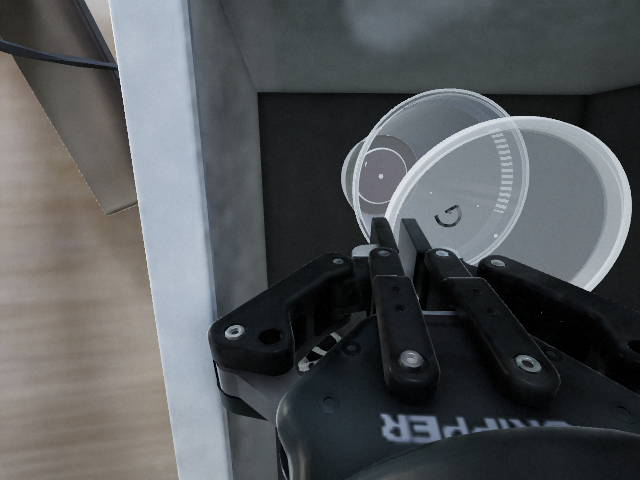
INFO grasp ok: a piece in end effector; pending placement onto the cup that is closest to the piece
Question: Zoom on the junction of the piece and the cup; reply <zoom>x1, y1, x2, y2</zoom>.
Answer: <zoom>250, 0, 640, 390</zoom>
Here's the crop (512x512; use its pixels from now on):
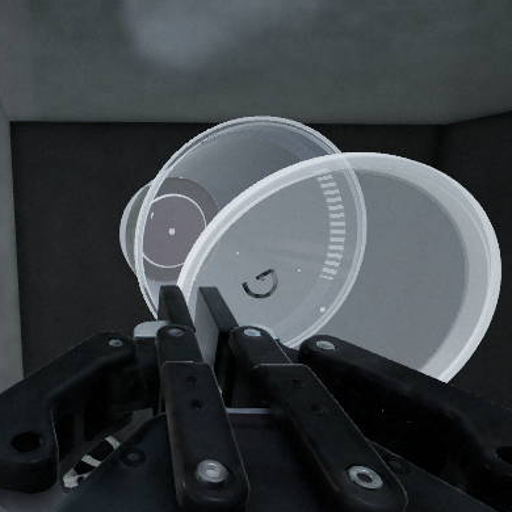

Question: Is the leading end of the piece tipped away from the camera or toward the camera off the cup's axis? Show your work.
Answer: Leading end at (322, 308)
10 mm back along its center line: (334, 318)
If it were straight, that would be at (338, 314)
The difference has a component of 2.2 px toward the camera
At about 2.4 px/mm, that's 2.2 / 2.4 = 0.9 mm
Its rear end leans asin(0.9 / 10) = 5° that way, so its leading end points away from the camera
=> Away

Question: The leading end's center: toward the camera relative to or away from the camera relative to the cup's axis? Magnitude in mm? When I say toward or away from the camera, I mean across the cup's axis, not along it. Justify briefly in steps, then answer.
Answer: Leading end at (322, 308), cup at (253, 246)
Gap along the axis ≈ 43.5 mm
Pushed straight on, it lands at (267, 288)
Its miss has a component of 26.2 px away from the camera
Scale that way ≈ 1.91 px/mm
Offset = 26.2 / 1.91 = 13.7 mm
=> Away, 13.7 mm

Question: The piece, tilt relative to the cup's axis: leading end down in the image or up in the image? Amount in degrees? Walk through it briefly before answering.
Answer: Leading end at (322, 308)
10 mm back along its center line: (334, 318)
If it were straight, that would be at (338, 314)
The difference has a component of 5.4 px down in the image
At about 2.72 px/mm, that's 5.4 / 2.72 = 2.0 mm
Its rear end leans asin(2.0 / 10) = 12° that way, so its leading end points up in the image
=> Up, 12°
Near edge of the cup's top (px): (139, 214)
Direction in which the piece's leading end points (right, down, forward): [0.03, -0.40, 0.92]
